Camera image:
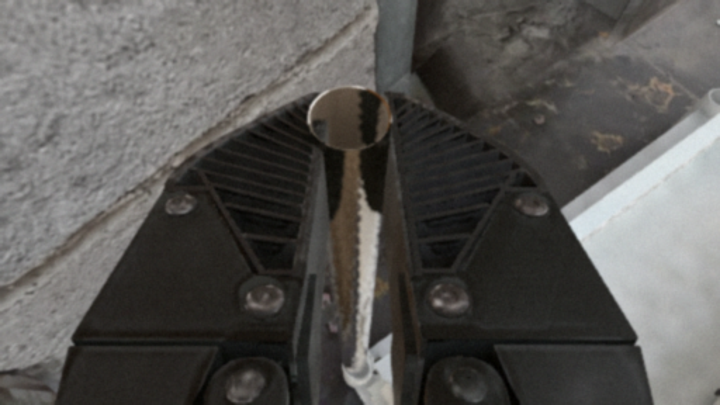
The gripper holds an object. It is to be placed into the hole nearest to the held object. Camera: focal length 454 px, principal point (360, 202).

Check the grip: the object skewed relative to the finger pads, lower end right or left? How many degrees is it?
Right, 0.3 deg

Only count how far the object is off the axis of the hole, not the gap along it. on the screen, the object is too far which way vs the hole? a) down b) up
b

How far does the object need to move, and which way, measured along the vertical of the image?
2.6 mm toward the bottom

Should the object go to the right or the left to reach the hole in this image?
The right

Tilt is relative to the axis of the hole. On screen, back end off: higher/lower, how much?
Higher, 3.3°

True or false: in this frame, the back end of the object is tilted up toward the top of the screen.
True

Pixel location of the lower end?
(354, 359)

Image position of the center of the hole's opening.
(358, 364)

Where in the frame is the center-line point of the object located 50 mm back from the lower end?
(353, 341)

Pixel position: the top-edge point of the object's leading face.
(354, 346)

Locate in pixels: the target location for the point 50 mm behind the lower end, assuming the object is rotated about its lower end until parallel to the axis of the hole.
(354, 347)
